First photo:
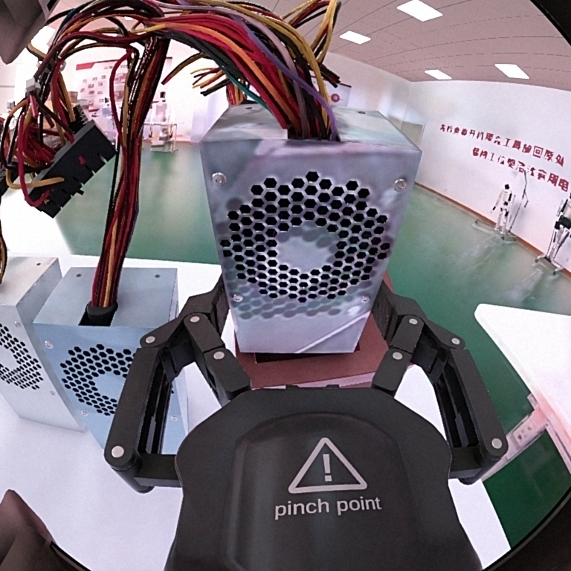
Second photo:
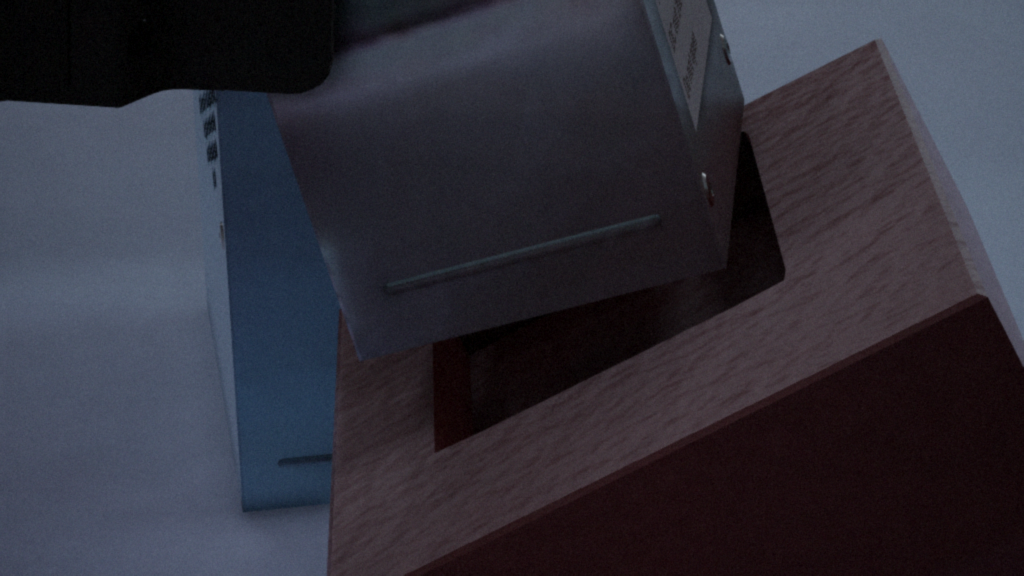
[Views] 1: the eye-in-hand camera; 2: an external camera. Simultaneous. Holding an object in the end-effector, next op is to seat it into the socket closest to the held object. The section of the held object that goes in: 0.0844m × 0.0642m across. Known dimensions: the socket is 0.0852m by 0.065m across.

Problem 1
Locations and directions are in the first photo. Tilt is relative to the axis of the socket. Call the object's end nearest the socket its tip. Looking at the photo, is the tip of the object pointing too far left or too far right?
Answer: It's pointing too far right.

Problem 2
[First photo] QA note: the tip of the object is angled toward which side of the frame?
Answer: Right

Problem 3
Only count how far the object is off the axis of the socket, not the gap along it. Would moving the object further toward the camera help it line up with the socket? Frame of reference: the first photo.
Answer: No

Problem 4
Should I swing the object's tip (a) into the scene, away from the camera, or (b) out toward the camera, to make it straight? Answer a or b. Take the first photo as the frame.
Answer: a

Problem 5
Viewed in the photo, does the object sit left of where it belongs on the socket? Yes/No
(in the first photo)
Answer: Yes

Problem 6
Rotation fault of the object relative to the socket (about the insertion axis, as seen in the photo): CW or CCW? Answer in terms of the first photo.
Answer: CW

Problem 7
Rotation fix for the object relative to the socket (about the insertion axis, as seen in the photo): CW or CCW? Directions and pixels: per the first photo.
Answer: CCW

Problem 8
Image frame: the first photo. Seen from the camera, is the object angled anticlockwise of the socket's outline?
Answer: No
